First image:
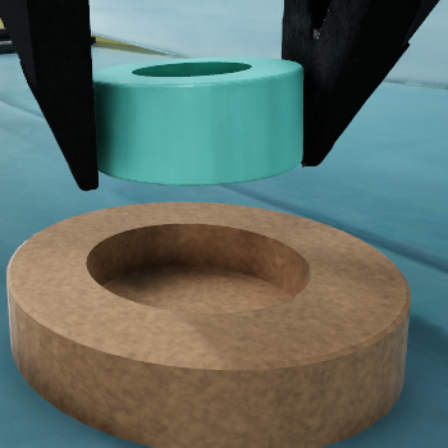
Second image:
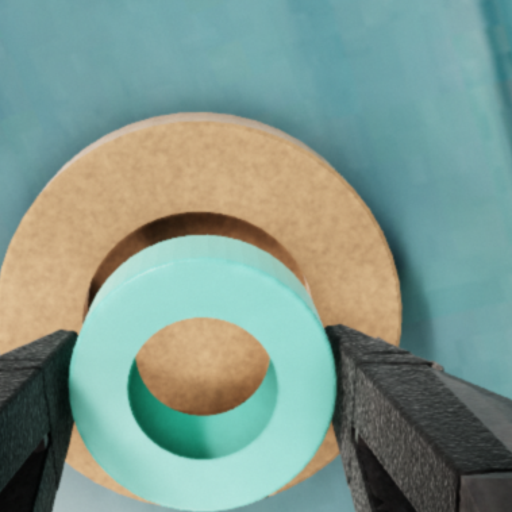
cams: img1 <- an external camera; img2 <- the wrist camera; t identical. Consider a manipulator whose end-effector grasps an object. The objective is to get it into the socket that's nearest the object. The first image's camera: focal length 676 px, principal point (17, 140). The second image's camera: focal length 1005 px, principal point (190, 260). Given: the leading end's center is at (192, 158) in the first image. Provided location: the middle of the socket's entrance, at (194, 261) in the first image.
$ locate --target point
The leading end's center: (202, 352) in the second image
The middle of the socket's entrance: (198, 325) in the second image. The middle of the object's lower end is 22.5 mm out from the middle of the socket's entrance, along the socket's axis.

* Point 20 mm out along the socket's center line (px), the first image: (194, 172)
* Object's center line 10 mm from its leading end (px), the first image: (191, 111)
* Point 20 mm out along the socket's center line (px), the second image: (200, 359)
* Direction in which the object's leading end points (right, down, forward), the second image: [0.01, -0.22, 0.97]
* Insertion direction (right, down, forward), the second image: [0.00, -0.25, 0.97]
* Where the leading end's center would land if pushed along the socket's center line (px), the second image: (200, 314)
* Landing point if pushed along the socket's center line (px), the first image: (192, 257)
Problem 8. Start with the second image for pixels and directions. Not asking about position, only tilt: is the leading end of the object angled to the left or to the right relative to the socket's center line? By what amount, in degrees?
Right, 1°
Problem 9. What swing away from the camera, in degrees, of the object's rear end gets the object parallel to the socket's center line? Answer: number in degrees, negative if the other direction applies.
1
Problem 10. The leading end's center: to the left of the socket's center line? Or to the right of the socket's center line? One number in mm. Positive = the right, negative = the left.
0.5
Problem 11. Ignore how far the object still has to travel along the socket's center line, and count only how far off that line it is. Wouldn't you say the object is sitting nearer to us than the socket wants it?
Yes
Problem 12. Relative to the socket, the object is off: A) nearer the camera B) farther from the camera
A
